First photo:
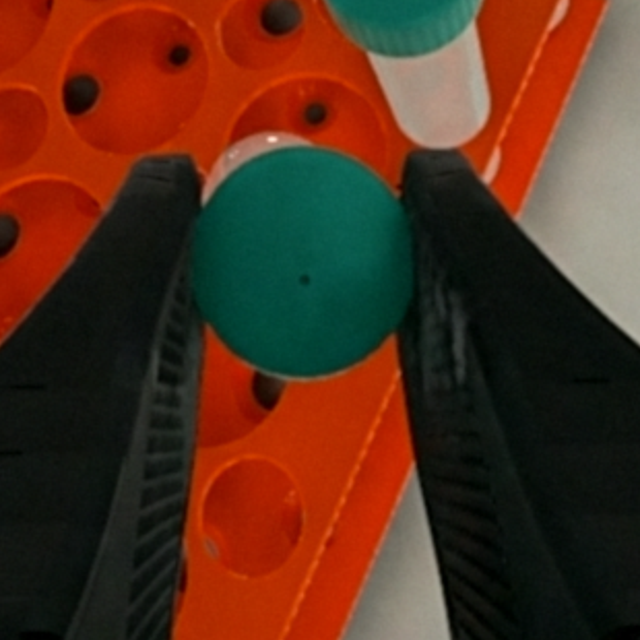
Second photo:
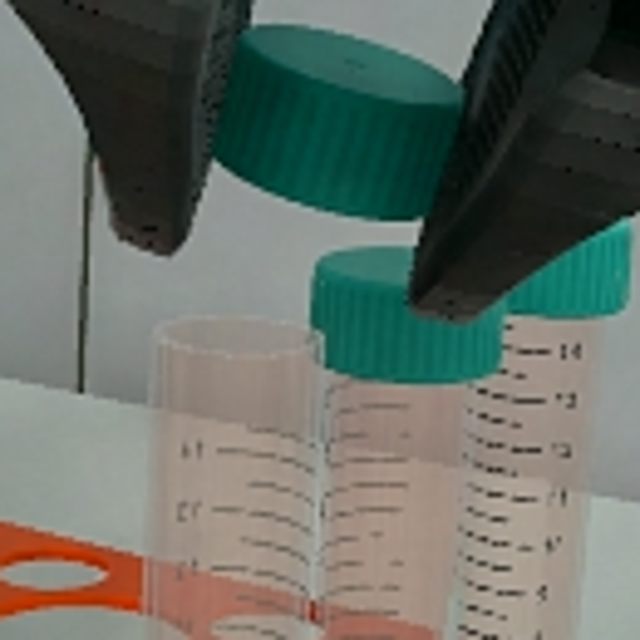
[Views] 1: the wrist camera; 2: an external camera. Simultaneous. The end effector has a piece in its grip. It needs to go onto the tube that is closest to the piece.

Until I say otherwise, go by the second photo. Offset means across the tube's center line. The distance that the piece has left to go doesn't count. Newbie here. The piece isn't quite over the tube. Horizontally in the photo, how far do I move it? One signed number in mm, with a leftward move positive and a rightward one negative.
+7.0 mm
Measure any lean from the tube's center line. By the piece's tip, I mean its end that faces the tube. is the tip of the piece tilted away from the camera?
yes
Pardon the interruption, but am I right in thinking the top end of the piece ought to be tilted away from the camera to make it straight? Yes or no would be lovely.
Yes
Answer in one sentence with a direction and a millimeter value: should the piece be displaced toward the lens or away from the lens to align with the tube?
It should be displaced 11.9 mm away from the lens.
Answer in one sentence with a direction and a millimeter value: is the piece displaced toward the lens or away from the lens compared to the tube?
It is displaced 11.9 mm toward the lens.
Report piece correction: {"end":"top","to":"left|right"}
{"end":"top","to":"left"}
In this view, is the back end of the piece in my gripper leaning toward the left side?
No
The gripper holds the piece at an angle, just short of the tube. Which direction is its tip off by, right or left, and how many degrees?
Left, 12 degrees
